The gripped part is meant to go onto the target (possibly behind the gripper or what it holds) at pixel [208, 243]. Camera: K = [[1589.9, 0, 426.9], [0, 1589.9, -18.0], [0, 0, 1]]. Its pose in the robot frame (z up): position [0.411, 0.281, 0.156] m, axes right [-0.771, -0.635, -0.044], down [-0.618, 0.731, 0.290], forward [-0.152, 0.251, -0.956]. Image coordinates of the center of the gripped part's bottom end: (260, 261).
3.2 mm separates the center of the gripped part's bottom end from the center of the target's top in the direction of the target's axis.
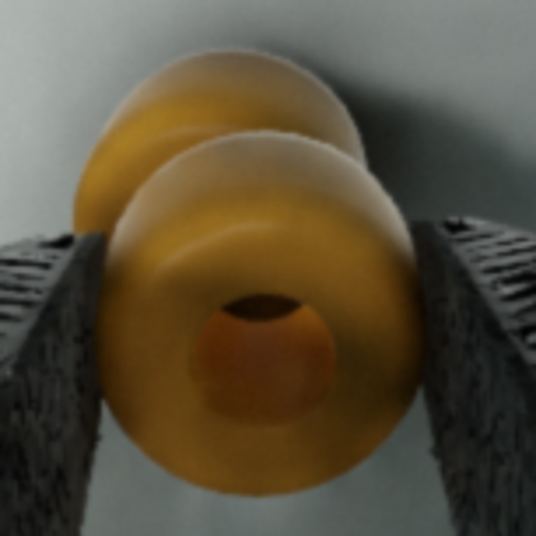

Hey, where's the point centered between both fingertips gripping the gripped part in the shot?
(261, 273)
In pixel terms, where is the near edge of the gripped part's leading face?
(305, 132)
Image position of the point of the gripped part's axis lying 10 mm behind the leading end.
(262, 311)
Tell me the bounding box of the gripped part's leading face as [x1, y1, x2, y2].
[115, 127, 402, 390]
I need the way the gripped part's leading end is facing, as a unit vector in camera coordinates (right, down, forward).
[-0.12, -0.26, 0.96]
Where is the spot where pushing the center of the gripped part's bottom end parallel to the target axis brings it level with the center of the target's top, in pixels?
(265, 246)
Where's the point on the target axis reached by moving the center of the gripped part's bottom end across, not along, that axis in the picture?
(202, 258)
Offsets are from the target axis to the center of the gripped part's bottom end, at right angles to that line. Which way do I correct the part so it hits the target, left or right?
left
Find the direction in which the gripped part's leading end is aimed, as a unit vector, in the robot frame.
[0.10, 0.13, -0.99]
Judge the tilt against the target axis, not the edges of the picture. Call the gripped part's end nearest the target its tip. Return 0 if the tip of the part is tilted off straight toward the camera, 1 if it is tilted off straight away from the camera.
1
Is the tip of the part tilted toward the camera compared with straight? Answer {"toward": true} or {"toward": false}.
{"toward": false}
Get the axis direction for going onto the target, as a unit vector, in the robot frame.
[0.00, 0.00, -1.00]
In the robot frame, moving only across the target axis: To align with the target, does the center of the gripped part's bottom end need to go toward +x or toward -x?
+x
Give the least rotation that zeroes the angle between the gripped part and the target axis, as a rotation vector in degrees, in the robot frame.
[-7, 6, 0]
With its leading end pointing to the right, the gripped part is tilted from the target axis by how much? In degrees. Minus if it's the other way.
-8
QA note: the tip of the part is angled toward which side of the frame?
Left
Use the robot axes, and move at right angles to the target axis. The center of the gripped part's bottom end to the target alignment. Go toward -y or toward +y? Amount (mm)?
3.3 mm +y
